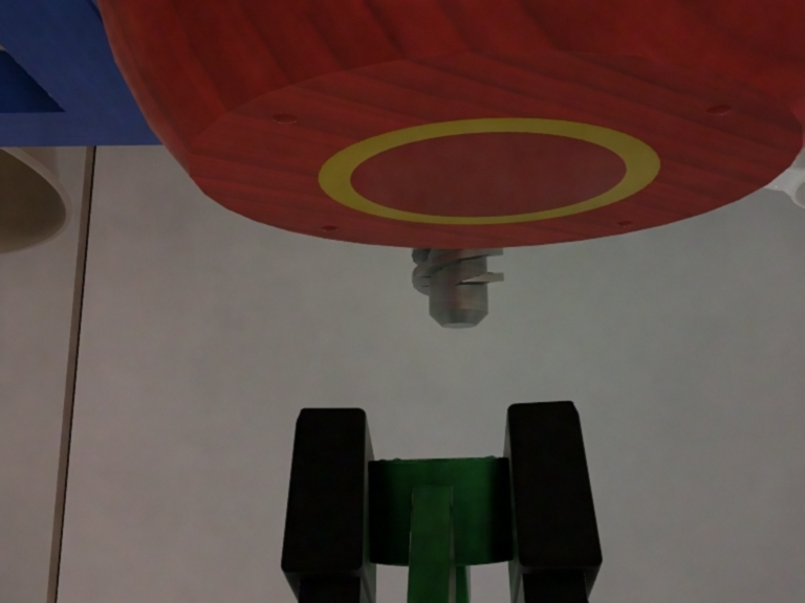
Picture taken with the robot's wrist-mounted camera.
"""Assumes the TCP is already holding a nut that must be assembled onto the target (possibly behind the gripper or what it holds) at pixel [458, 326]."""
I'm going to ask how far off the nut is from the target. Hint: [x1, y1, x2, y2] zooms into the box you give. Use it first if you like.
[240, 203, 640, 603]
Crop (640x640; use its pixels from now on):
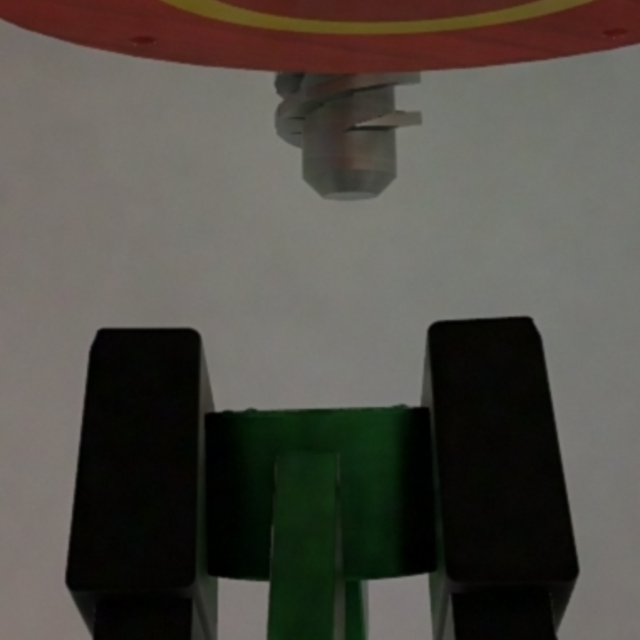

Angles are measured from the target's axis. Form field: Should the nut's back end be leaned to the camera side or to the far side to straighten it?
The back end should be leaned 3.0° to the camera side.

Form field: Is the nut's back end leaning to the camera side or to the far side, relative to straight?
The back end leans 3.0° to the far side.

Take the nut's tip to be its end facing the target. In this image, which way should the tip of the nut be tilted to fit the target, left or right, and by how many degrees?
Right, 2.4 degrees

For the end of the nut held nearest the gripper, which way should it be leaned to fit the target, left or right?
left

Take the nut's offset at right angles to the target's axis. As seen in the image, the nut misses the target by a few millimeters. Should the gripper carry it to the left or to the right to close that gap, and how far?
To the right, 2 mm

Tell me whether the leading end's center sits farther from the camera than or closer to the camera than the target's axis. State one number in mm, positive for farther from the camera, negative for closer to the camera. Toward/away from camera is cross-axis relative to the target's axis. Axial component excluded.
-1

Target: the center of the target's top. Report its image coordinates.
[349, 196]

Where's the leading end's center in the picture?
[319, 406]

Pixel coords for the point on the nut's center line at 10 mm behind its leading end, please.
[323, 551]

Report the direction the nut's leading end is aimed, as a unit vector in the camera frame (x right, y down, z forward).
[-0.03, -0.99, 0.16]

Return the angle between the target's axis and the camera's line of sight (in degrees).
79.2

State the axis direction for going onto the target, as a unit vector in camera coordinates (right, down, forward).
[0.02, -0.98, 0.21]

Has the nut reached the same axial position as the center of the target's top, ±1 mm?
No

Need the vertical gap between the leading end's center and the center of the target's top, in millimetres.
15

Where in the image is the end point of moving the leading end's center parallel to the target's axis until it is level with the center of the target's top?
[321, 194]
